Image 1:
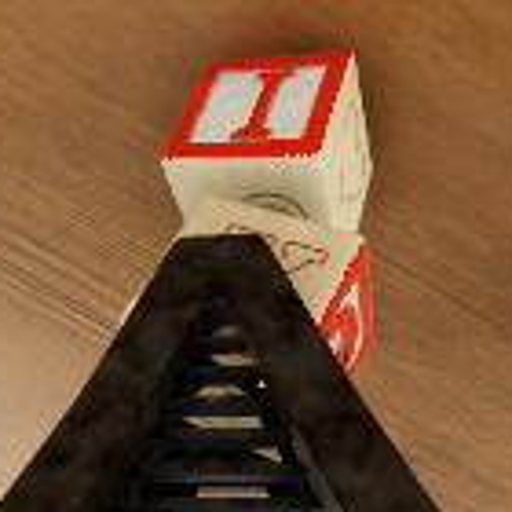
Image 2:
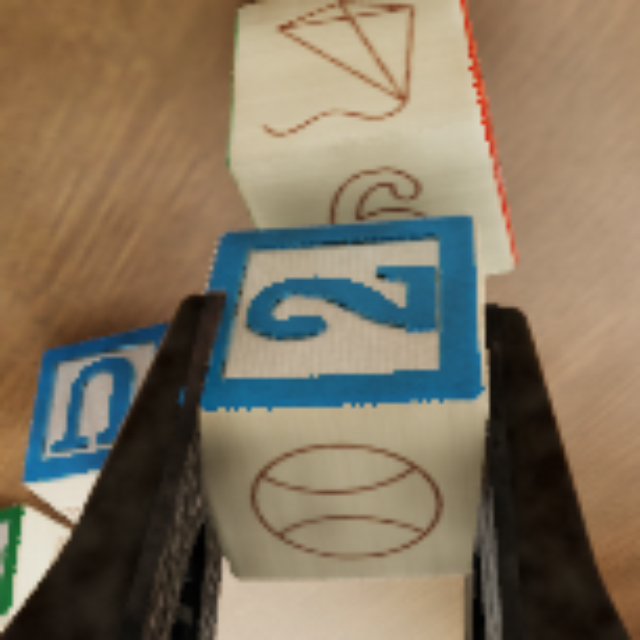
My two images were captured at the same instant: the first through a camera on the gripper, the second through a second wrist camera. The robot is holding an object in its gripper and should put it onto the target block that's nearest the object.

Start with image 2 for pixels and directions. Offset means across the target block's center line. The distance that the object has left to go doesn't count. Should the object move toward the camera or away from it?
toward
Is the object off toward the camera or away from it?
away
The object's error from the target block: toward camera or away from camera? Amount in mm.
Away from camera, 9 mm.
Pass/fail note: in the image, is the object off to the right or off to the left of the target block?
Off to the left
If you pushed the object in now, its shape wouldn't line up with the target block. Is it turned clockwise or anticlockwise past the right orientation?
It's turned clockwise past it.
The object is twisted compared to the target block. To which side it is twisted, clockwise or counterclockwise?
Clockwise
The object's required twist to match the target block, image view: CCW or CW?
CCW
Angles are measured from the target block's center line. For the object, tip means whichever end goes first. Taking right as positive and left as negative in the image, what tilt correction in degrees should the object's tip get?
-5°
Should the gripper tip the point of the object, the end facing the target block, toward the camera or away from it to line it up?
Toward the camera
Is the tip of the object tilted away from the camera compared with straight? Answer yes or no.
yes
